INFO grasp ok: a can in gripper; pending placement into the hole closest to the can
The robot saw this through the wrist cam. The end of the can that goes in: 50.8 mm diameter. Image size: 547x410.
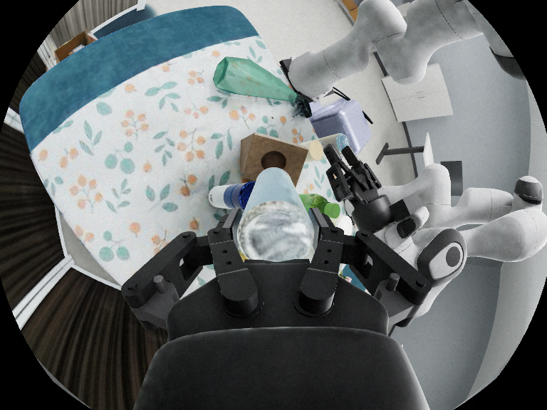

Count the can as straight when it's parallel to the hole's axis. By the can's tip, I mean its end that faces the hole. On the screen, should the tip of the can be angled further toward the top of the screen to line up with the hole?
Yes
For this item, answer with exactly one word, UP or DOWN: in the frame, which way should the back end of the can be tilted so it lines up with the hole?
DOWN
